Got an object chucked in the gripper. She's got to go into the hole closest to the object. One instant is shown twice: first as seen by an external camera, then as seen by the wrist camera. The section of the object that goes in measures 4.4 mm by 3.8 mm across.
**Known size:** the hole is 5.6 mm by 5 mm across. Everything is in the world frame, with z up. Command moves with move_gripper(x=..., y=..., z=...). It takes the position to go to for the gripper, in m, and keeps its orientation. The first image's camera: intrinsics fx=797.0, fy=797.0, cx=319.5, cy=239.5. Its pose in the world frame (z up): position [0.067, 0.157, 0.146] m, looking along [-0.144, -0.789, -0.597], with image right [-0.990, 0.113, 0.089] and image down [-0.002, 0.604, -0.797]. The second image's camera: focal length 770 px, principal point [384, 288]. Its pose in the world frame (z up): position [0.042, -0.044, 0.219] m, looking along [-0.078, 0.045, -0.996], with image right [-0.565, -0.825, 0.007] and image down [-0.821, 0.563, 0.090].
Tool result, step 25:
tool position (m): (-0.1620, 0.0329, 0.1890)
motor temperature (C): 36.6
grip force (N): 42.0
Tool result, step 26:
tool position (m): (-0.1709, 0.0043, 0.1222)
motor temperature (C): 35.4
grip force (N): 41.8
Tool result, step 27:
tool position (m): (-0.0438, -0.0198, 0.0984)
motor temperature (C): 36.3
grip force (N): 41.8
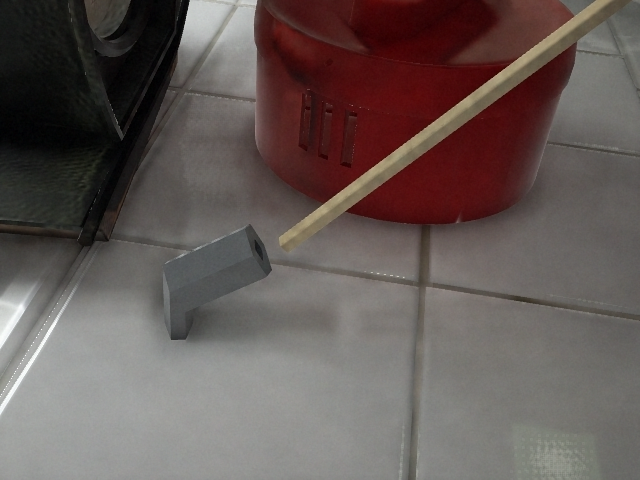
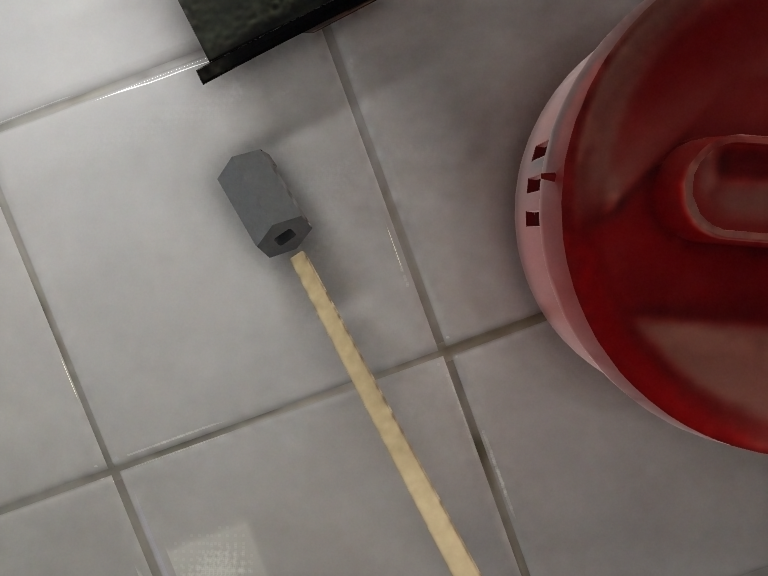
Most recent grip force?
41.8 N

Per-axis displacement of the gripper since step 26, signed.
(0.1271, -0.0241, -0.0238)

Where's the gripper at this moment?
(-0.0438, -0.0198, 0.0984)

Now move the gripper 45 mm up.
move_gripper(x=-0.0438, y=-0.0198, z=0.1434)
